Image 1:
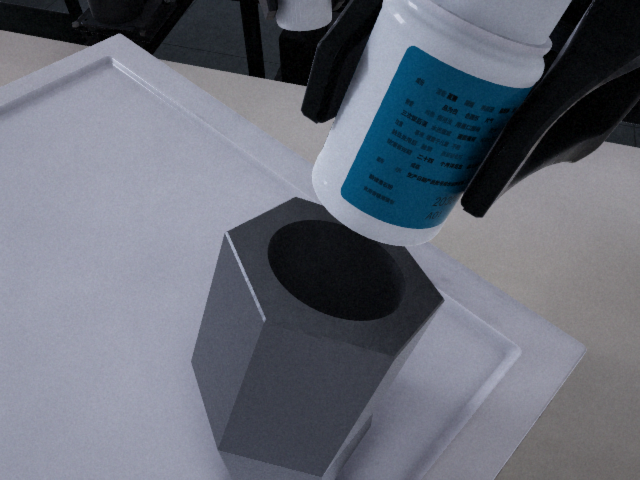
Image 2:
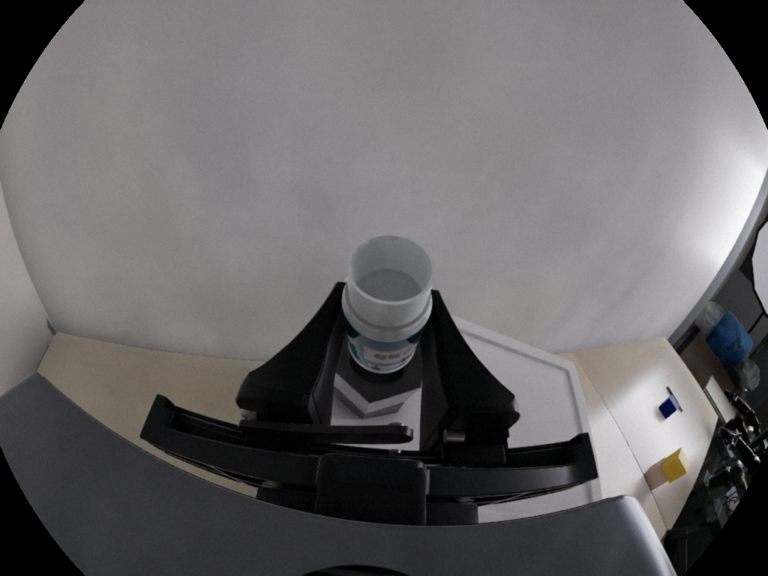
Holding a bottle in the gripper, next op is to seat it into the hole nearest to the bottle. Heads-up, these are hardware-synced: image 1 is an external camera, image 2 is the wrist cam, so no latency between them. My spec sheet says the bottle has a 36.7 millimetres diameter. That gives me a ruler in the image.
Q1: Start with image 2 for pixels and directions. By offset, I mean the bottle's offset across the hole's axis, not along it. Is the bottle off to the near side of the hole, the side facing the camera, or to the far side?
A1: near

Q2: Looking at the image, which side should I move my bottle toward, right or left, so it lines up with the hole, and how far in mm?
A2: Right, 1.0 mm

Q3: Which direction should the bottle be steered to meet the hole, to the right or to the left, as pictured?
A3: It should be steered to the right.

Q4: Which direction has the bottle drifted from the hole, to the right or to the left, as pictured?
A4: It has drifted to the left.

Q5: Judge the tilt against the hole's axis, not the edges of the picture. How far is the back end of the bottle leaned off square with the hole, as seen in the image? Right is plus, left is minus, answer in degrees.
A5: -3°

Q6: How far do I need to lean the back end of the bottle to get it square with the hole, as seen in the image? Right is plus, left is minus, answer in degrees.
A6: 3°

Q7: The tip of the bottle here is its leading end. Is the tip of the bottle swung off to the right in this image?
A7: Yes.
